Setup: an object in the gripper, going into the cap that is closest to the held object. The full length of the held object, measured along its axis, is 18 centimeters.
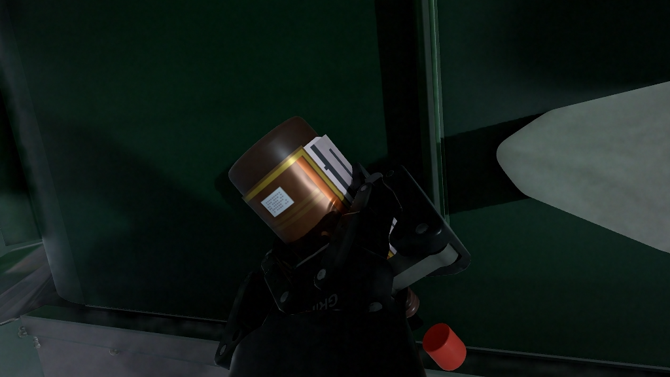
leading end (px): (408, 306)
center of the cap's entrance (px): (435, 336)
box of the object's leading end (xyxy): [396, 295, 420, 319]
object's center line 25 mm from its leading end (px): (390, 287)
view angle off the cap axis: 58 degrees
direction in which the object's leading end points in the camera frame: [0.64, 0.74, 0.19]
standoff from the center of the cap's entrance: 28.3 mm
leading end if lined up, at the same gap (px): (411, 310)
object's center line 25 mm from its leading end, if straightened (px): (388, 284)
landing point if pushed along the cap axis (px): (430, 331)
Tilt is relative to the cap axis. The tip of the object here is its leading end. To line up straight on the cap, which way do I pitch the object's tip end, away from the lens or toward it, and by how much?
Toward the lens, 14°
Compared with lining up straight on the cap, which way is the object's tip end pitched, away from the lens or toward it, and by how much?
Away from the lens, 14°
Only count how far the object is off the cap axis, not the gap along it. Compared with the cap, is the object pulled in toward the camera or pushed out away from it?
Pushed out
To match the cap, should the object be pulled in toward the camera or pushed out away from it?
Pulled in
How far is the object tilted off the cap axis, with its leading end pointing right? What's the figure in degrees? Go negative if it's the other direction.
0
